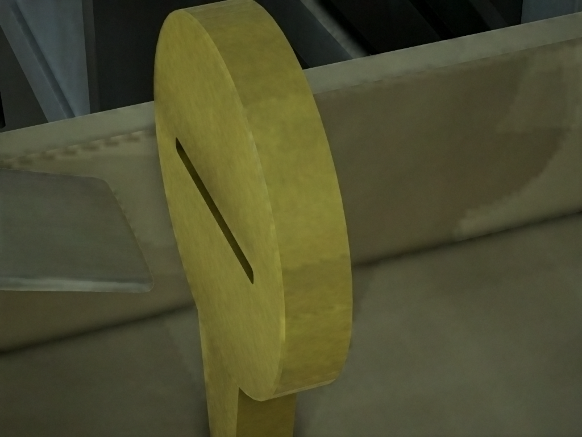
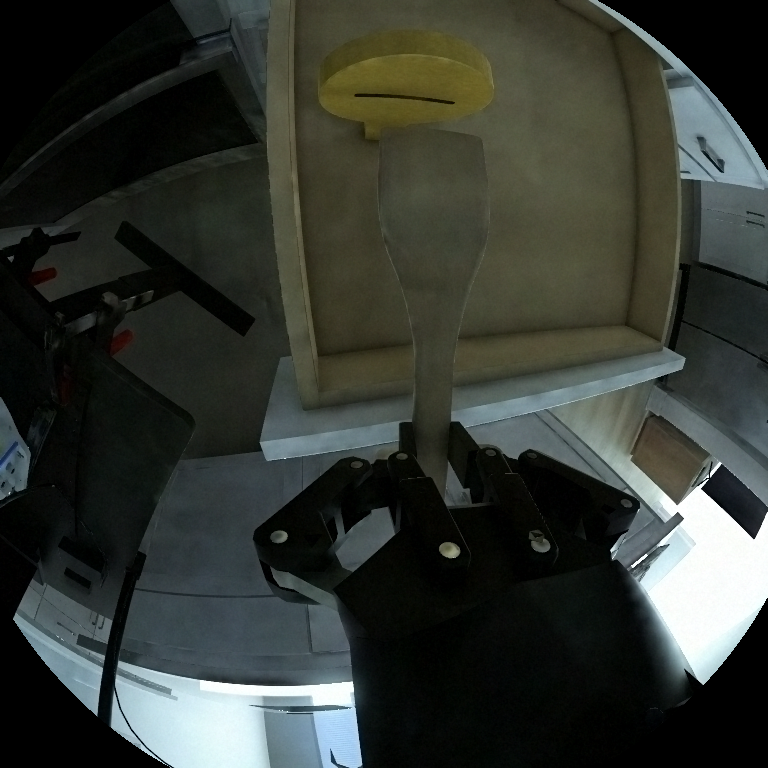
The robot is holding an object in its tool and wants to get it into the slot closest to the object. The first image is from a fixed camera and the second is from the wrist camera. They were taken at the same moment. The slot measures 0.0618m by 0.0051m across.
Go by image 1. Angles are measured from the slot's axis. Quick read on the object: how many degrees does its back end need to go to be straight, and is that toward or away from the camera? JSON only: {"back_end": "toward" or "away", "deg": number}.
{"back_end": "away", "deg": 4}
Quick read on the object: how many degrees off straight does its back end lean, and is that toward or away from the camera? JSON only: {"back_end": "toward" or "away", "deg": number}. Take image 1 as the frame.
{"back_end": "toward", "deg": 4}
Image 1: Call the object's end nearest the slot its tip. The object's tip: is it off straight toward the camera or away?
Away, by 4°.
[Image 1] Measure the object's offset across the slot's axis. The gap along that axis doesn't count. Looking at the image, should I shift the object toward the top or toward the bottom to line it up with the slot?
Shift it toward the top of the image.
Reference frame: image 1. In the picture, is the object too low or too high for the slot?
It's too low in the picture.
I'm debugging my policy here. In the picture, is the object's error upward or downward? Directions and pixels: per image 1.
Downward
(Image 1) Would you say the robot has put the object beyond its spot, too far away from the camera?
No
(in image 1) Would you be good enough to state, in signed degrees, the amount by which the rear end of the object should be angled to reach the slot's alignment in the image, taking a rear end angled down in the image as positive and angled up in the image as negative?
+15°
